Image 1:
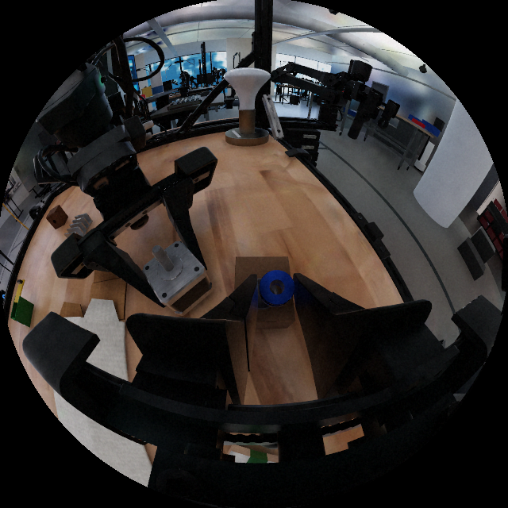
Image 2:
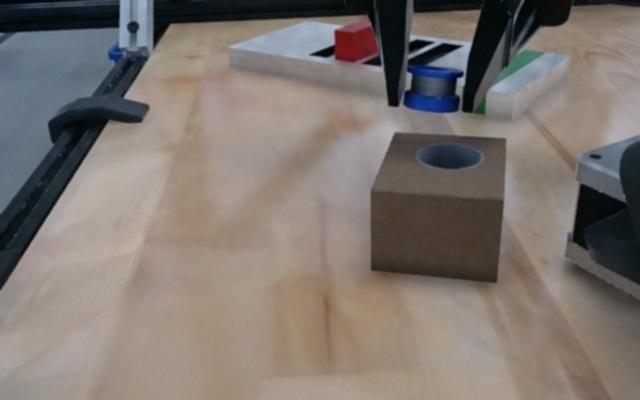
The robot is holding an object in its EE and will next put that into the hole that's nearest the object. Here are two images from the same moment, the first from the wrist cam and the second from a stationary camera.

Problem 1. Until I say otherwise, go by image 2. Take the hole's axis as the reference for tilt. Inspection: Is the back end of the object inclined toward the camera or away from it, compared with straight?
The back end is inclined 10° away from the camera.

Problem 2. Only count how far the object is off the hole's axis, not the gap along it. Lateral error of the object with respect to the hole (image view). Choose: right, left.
Left

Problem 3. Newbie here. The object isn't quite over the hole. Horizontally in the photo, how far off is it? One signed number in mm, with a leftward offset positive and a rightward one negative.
+7 mm

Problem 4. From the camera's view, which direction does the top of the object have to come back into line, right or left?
Left

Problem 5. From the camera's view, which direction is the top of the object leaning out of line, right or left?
Right

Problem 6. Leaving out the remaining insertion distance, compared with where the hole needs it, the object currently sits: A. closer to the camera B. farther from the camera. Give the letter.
B
